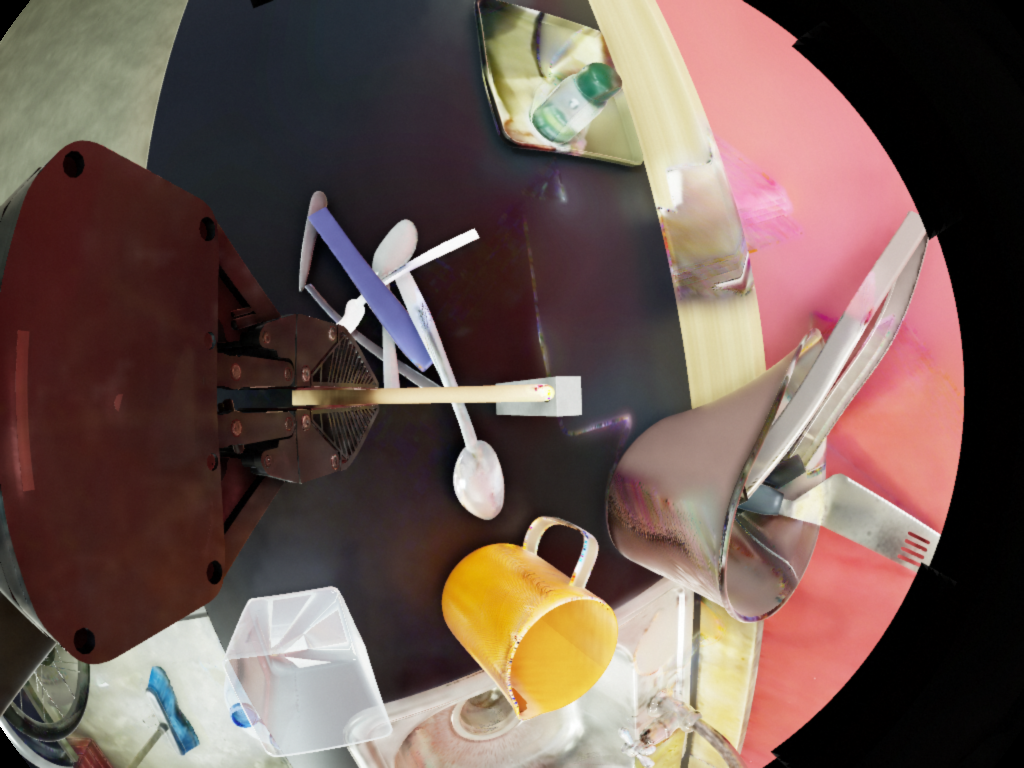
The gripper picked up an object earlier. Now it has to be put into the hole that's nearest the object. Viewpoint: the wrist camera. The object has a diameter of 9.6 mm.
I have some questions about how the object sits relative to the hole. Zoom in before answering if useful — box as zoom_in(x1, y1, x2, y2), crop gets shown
zoom_in(490, 340, 590, 440)
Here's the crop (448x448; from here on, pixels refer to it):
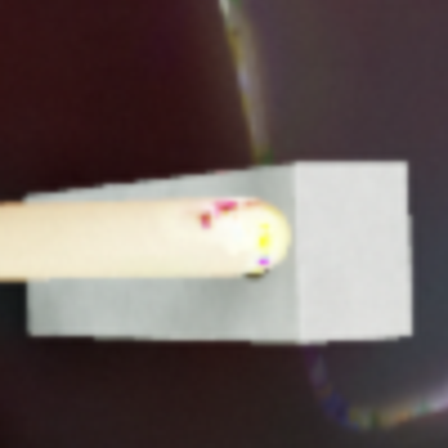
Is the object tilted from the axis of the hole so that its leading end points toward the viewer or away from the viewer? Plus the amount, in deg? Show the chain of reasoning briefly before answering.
Leading end at [284, 235]
30 mm back along its center line: [62, 240]
If it were straight, that would be at [68, 240]
The difference has a component of 6.5 px away from the viewer
At about 3.81 px/mm, that's 6.5 / 3.81 = 1.7 mm
Its rear end leans asin(1.7 / 30) = 3° that way, so its leading end points toward the viewer
So: 3 deg toward
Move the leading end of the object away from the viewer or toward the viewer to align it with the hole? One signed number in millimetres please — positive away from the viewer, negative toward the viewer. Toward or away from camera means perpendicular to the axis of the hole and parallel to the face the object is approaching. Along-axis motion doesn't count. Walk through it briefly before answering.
Leading end at [284, 235], hole at [253, 238]
Gap along the axis ≈ 0.2 mm
Pushed straight in, it lands at [285, 235]
Its miss has a component of 32.2 px toward the viewer
Scale that way ≈ 4.27 px/mm
Offset = 32.2 / 4.27 = 7.5 mm
So: 7.5
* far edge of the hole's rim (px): [231, 238]
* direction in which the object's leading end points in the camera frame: [0.91, -0.01, 0.41]
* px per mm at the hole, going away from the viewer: 4.2
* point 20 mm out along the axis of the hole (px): [115, 241]
